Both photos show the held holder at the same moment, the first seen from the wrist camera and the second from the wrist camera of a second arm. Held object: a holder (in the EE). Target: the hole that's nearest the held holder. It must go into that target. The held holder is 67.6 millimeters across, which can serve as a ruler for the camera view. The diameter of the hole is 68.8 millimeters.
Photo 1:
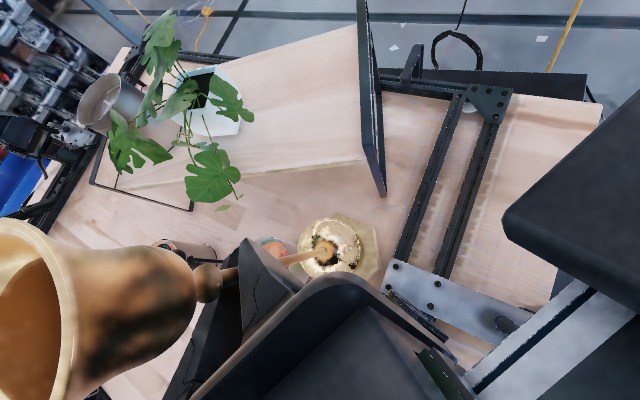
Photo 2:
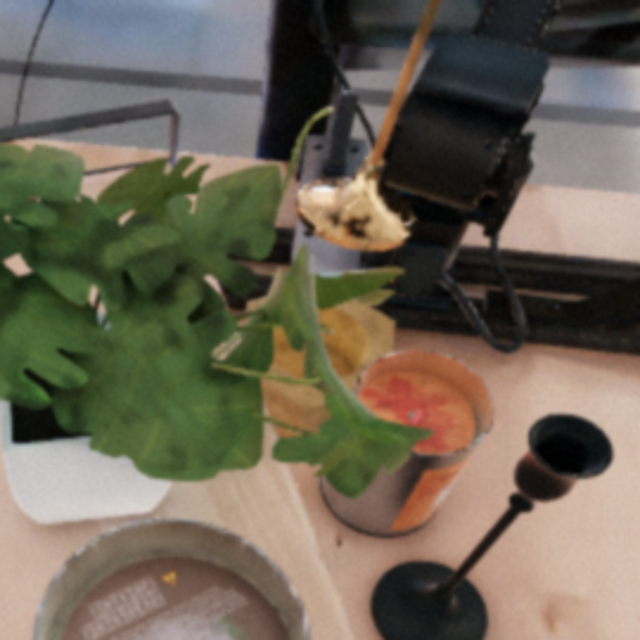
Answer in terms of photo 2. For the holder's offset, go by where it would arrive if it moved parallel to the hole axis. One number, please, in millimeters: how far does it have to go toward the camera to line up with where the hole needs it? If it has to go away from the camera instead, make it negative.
+10.8 mm
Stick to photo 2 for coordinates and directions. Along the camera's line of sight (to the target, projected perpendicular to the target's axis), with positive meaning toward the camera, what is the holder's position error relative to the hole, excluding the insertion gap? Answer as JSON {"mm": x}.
{"mm": -10.8}
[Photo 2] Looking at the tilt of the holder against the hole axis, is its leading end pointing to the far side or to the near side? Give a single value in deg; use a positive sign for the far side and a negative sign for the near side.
-9
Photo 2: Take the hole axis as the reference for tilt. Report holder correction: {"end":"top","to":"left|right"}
{"end":"top","to":"left"}
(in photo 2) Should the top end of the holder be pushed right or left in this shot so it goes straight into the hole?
Left.
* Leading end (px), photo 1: (328, 249)
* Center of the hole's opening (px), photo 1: (339, 251)
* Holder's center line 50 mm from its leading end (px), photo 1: (318, 252)
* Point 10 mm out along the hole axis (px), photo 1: (338, 250)
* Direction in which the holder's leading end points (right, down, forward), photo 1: [0.22, 0.15, 0.96]
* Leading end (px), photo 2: (353, 216)
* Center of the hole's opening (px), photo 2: (316, 341)
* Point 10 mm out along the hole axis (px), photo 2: (319, 330)
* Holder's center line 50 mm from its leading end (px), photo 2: (388, 124)
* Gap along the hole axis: 87.6 mm
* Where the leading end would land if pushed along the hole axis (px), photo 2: (320, 330)
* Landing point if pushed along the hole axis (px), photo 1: (346, 255)
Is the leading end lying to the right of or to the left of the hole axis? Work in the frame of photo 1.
Right
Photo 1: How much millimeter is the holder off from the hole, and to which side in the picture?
8.8 mm to the right
